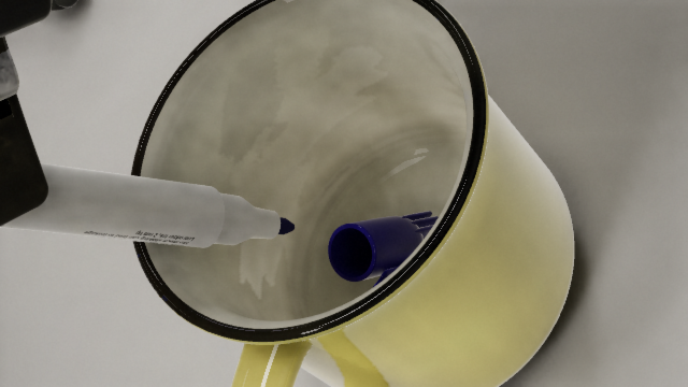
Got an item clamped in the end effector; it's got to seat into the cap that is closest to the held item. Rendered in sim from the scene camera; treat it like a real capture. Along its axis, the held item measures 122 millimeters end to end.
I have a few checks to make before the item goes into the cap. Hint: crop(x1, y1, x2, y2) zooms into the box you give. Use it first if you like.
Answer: crop(180, 120, 410, 350)
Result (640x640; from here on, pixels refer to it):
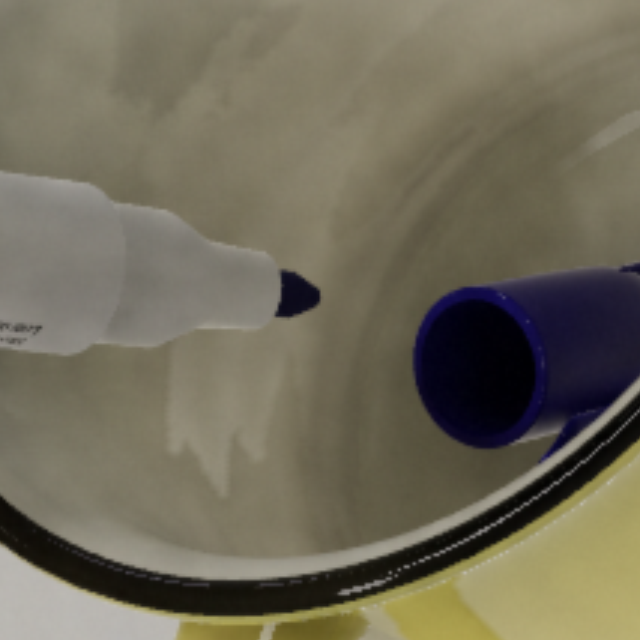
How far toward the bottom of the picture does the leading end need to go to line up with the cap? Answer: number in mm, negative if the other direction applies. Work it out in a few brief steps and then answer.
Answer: Leading end at (317, 297), cap at (478, 368)
Gap along the axis ≈ 13.3 mm
Pushed straight in, it lands at (401, 282)
Its miss has a component of 99.7 px toward the top of the picture
Scale that way ≈ 10.45 px/mm
Offset = 99.7 / 10.45 = 9.5 mm
Final answer: 9.5
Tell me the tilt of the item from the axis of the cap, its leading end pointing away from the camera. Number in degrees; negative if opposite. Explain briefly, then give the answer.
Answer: Leading end at (317, 297)
30 mm back along its center line: (58, 266)
If it were straight, that would be at (105, 337)
The difference has a component of 41.7 px further from the camera
At about 8.65 px/mm, that's 41.7 / 8.65 = 4.8 mm
Its tail end leans asin(4.8 / 30) = 9° that way, so its leading end points nearer to the camera
Final answer: -9
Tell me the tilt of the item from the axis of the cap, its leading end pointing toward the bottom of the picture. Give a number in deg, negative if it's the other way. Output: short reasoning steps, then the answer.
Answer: Leading end at (317, 297)
30 mm back along its center line: (58, 266)
If it were straight, that would be at (105, 337)
The difference has a component of 80.0 px toward the top of the picture
At about 11.54 px/mm, that's 80.0 / 11.54 = 6.9 mm
Its tail end leans asin(6.9 / 30) = 13° that way, so its leading end points toward the bottom of the picture
Final answer: 13
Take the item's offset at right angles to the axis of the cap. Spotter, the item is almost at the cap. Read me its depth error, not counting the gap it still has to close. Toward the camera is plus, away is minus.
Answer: -6.9 mm
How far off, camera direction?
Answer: 6.9 mm too far from the camera.
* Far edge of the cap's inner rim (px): (423, 379)
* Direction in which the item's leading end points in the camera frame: [0.72, 0.11, 0.68]
